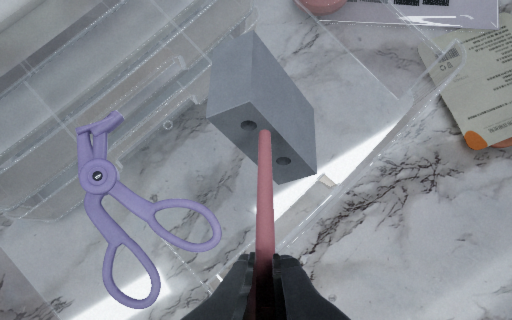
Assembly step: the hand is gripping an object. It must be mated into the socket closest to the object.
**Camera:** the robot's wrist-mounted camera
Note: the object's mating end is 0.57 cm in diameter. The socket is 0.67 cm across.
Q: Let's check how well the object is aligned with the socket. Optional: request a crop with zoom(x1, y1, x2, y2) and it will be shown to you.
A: zoom(190, 60, 330, 200)
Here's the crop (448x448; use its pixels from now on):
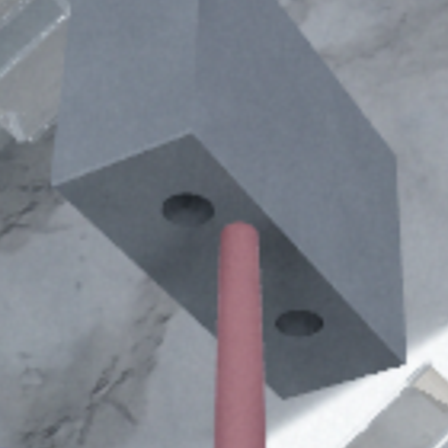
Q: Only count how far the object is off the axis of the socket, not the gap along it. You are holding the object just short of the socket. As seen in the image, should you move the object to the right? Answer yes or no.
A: No
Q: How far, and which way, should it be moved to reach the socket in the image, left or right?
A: 6 mm left
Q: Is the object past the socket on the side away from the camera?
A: No
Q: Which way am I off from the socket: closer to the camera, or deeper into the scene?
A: Closer to the camera.
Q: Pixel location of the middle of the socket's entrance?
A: [187, 210]
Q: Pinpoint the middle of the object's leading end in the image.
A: [239, 230]
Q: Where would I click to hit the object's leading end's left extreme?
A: [219, 230]
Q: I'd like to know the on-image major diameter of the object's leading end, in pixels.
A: 39 px
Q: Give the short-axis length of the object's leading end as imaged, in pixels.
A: 23 px
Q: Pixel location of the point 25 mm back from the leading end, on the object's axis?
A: [239, 407]
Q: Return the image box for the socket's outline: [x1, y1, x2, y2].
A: [161, 193, 214, 226]
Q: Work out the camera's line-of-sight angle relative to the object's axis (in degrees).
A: 53°
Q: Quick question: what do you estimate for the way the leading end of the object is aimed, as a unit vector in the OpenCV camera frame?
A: [0.01, -0.83, 0.55]
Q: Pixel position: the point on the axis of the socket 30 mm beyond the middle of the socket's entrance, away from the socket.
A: [178, 416]
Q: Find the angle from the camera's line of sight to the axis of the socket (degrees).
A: 52°
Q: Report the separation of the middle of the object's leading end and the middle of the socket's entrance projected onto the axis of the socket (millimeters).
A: 5 mm
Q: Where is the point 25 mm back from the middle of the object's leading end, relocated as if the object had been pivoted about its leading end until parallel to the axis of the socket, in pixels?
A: [235, 406]
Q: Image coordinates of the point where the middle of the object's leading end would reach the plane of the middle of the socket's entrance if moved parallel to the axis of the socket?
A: [239, 196]
